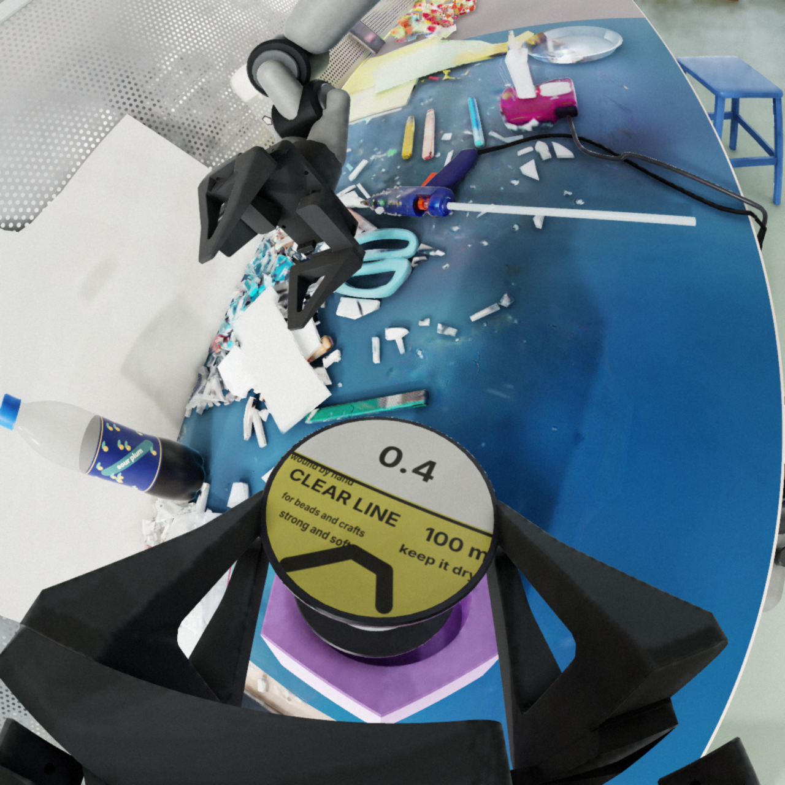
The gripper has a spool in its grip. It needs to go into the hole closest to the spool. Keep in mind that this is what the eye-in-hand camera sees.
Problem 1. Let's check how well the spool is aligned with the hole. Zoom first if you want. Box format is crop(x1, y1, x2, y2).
crop(200, 410, 540, 750)
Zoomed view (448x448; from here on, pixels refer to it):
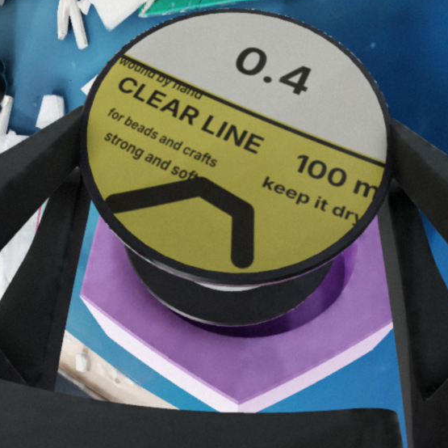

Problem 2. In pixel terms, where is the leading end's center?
(231, 222)

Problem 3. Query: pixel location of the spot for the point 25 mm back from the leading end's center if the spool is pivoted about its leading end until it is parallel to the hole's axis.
(231, 180)

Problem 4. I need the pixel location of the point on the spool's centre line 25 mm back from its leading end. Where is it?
(233, 193)

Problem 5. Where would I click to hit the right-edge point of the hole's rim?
(357, 234)

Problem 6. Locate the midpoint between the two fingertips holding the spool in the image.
(236, 136)

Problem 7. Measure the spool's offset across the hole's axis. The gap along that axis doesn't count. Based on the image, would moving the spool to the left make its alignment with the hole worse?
Yes

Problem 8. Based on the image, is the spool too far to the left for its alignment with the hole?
Yes

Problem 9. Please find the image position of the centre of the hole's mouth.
(247, 233)

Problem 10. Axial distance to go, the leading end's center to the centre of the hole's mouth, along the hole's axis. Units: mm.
7 mm

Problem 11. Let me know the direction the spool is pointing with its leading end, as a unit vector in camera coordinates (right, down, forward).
[-0.06, 0.73, 0.68]

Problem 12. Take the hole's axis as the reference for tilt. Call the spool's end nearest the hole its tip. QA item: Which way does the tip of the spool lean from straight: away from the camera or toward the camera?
The tip leans 10° away from the camera.

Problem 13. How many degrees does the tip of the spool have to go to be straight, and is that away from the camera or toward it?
10°, toward the camera

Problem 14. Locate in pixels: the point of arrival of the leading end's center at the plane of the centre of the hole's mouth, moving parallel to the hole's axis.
(230, 232)

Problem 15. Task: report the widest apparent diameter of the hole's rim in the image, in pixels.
223

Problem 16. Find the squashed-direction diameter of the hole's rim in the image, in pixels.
189

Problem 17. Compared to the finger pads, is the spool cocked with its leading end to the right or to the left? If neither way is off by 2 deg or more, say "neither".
neither

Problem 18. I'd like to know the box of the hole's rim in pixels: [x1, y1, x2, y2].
[135, 147, 357, 337]
